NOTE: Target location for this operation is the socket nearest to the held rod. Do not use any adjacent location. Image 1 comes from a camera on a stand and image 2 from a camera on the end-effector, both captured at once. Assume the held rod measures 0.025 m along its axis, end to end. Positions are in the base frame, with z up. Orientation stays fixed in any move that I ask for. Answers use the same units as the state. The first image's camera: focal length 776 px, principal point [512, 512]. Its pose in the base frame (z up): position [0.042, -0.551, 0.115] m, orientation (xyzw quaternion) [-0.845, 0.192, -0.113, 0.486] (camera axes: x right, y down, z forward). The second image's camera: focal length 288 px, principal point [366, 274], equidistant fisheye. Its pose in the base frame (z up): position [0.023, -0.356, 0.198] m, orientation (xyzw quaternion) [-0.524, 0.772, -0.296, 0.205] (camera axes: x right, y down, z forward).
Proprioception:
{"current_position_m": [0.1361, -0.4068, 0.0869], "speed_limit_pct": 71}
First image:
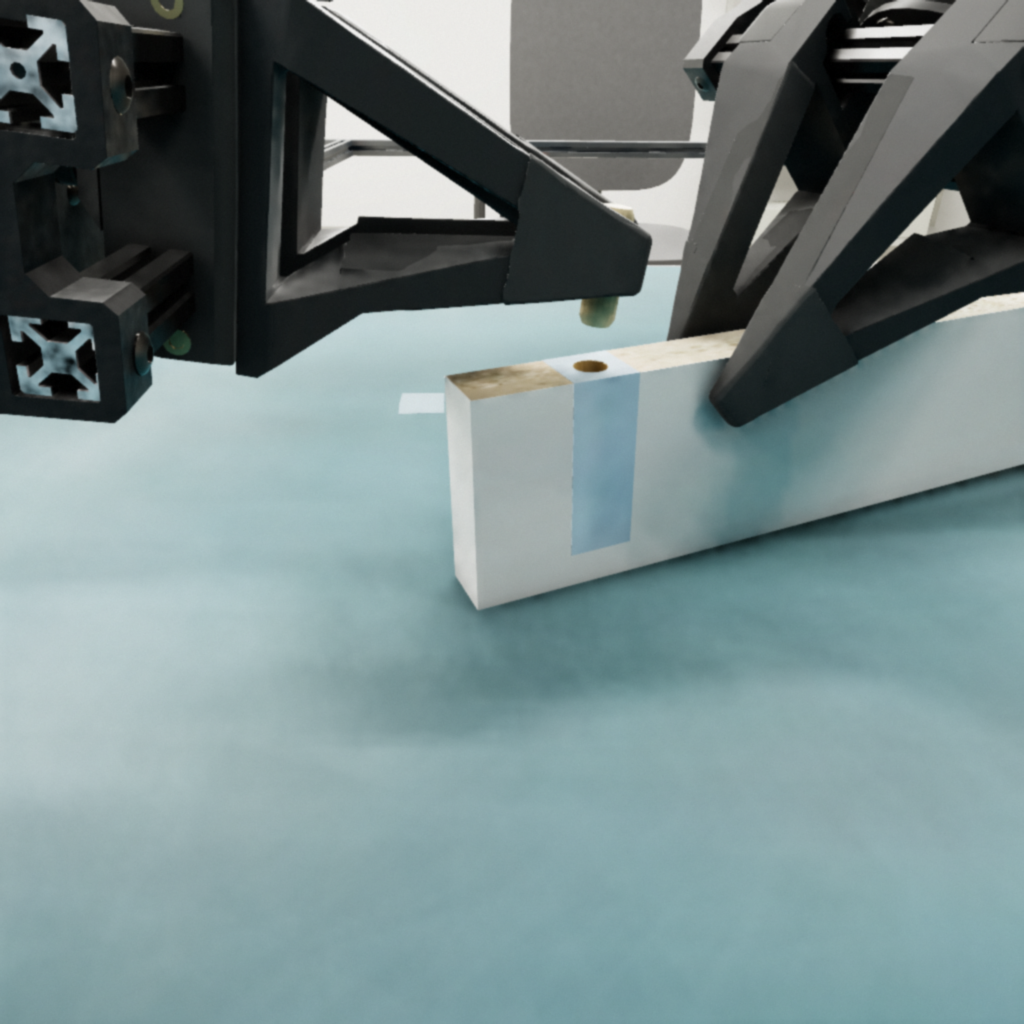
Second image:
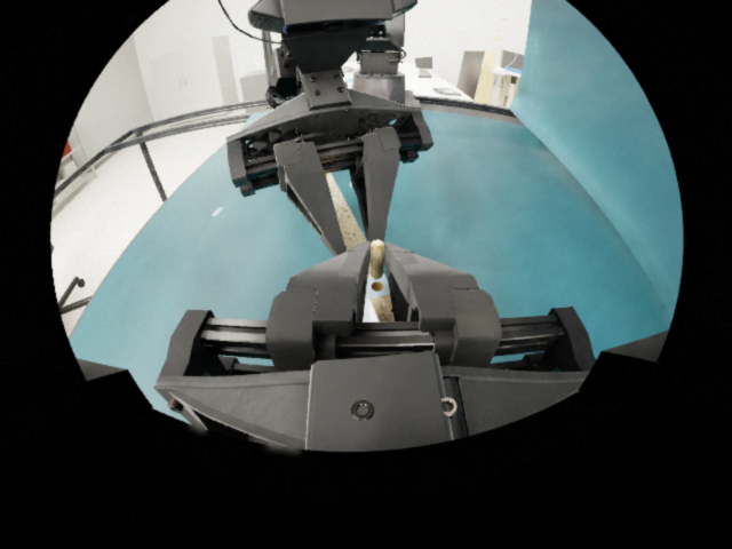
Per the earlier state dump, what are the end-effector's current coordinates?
[0.1361, -0.4068, 0.0869]
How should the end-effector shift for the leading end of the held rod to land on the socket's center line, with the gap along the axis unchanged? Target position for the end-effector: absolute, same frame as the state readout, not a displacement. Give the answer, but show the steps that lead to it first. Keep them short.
Now at [0.1361, -0.4068, 0.0869]
Move by [-0.0008, -0.0002, 0.0000]
x: 0.1361 - 0.0008 = 0.1353
y: -0.4068 - 0.0002 = -0.4070
z: 0.0869 + 0.0000 = 0.0869
Answer: [0.1353, -0.4070, 0.0869]
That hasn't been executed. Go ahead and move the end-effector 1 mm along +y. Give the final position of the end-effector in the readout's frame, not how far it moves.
[0.1361, -0.4058, 0.0869]
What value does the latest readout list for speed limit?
71%
